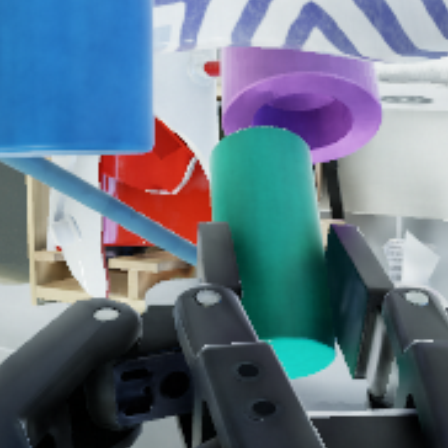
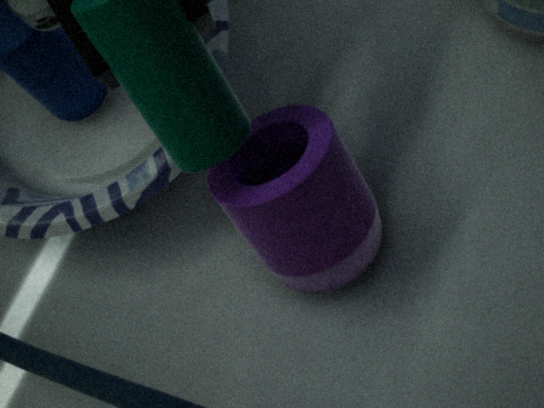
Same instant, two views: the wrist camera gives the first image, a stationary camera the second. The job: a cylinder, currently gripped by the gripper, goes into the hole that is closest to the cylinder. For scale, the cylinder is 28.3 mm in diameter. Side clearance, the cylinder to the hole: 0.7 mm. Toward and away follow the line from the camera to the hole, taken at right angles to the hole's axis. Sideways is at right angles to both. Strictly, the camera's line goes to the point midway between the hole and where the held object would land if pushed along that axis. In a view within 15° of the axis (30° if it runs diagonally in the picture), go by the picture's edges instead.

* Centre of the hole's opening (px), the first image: x=302, y=123
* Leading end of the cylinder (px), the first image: x=259, y=157
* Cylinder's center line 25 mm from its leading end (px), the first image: x=267, y=233
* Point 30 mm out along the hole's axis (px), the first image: x=309, y=214
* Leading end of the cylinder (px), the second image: x=214, y=144
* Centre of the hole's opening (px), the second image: x=268, y=152
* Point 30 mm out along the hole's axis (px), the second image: x=224, y=85
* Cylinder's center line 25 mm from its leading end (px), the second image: x=175, y=83
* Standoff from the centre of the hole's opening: 13.2 mm
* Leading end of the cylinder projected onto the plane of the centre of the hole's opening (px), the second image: x=233, y=172
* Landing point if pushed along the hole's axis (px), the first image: x=257, y=118
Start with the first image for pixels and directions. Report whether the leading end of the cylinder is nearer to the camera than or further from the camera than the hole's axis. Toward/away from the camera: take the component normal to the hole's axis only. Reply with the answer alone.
Nearer
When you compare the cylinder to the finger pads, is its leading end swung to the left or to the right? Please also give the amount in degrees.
0°
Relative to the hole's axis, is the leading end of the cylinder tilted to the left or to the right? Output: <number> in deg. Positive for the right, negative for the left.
-3
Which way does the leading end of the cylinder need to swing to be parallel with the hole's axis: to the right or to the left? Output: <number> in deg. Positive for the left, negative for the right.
-3
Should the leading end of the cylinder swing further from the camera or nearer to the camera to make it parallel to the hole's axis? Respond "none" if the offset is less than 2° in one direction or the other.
Nearer
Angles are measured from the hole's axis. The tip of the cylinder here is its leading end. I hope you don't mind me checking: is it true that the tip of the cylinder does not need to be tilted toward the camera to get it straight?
No
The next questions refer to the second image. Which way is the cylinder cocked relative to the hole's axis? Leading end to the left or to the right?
Left
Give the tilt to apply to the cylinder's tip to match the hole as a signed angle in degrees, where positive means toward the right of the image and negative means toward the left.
+2°
